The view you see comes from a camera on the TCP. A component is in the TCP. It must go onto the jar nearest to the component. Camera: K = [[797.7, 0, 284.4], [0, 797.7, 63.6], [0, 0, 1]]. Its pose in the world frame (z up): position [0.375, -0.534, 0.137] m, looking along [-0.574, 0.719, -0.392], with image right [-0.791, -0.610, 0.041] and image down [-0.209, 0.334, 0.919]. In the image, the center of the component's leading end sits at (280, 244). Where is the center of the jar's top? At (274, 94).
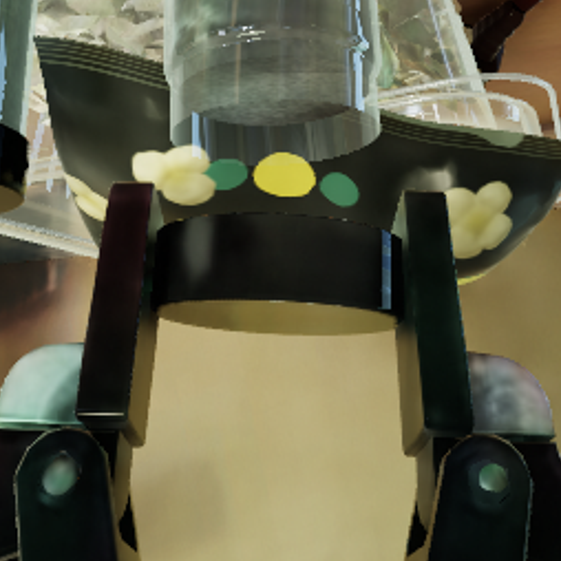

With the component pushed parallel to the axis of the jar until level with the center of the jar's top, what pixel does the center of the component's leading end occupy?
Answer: (275, 95)
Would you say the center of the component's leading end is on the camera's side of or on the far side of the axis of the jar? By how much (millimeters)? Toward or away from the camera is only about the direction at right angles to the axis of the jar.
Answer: Far side, 0.5 mm
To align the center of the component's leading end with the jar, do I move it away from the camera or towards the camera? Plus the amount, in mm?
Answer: Towards, 0.5 mm
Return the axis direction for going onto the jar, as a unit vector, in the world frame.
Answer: [0.00, 0.00, -1.00]
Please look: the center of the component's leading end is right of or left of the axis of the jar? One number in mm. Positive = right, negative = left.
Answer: +0.2
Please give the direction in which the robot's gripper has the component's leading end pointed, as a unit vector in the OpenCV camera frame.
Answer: [0.05, -0.90, 0.42]
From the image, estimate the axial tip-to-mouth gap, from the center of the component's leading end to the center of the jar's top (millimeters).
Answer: 28.3 mm
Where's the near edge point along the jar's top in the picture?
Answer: (272, 55)
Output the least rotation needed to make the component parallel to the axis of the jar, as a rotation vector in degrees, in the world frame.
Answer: [1, -5, 0]
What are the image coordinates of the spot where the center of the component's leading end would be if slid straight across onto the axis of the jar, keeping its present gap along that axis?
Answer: (279, 243)
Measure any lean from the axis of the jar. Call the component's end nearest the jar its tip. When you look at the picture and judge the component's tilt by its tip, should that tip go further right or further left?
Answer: The tip should go further left.
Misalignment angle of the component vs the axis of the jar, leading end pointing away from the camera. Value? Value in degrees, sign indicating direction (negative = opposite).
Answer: +2
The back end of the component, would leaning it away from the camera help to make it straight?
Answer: Yes
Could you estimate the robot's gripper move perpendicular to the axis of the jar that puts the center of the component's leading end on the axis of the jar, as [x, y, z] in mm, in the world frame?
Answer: [0.5, -0.3, 0.0]
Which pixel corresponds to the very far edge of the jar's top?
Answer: (275, 125)
